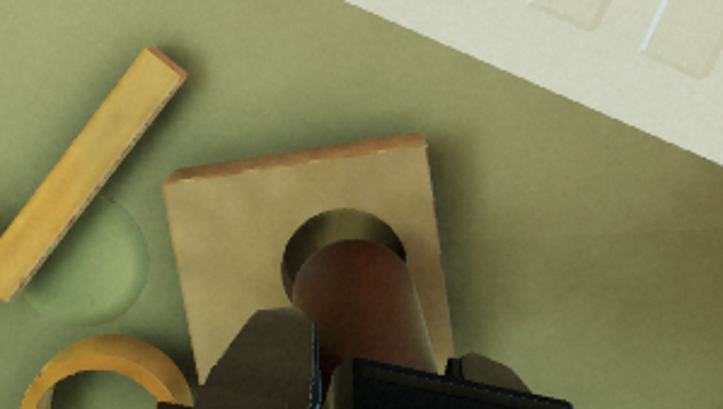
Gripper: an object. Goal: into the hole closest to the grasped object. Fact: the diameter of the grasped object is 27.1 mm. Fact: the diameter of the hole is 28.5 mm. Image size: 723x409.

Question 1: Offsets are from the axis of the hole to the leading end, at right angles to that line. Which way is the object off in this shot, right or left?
It's off to the right.

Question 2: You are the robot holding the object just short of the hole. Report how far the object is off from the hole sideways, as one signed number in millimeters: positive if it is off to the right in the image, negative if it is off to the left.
+2.1 mm

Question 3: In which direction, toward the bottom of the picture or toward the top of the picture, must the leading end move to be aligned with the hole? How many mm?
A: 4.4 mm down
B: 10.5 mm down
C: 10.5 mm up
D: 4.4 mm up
D

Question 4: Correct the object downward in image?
No

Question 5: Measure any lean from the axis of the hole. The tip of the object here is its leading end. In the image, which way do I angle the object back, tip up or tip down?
Tip down
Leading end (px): (353, 296)
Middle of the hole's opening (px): (344, 270)
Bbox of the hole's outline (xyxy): [281, 208, 408, 331]
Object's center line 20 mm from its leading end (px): (357, 331)
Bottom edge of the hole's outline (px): (344, 331)
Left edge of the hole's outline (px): (281, 270)
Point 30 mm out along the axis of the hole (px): (343, 308)
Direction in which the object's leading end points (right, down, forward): [-0.02, -0.30, 0.95]
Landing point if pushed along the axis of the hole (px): (353, 289)
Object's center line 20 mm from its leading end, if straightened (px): (353, 323)
